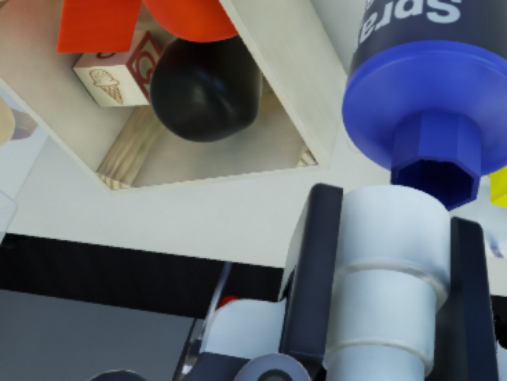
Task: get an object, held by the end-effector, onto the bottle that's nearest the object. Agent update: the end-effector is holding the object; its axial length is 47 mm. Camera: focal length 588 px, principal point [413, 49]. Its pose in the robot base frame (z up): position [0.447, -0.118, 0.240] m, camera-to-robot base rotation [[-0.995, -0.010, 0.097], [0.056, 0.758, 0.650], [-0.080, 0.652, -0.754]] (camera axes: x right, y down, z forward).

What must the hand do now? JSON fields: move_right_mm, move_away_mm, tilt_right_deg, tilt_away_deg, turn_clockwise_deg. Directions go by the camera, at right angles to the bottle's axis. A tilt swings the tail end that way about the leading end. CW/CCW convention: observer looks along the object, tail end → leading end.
{"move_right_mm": 9.5, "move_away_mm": -1.7, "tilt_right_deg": -2, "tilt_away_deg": 0, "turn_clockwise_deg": 0}
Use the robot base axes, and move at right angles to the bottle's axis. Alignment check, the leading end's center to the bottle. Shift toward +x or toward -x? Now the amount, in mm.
-x, 9.6 mm
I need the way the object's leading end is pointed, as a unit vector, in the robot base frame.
[0.04, 0.00, -1.00]
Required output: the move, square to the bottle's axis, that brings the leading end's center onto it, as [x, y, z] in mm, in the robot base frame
[-9.6, -0.6, 0.0]
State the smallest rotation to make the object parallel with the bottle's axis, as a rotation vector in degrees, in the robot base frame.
[0, 2, 0]
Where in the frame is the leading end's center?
[389, 220]
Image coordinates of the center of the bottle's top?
[434, 185]
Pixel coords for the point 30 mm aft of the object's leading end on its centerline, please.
[378, 360]
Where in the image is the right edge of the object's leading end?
[450, 224]
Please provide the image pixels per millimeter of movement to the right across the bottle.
4.3
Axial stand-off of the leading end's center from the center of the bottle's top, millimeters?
9.6 mm
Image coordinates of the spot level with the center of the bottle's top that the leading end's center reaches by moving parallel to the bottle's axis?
[394, 185]
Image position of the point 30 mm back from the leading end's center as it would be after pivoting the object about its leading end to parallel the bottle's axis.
[372, 360]
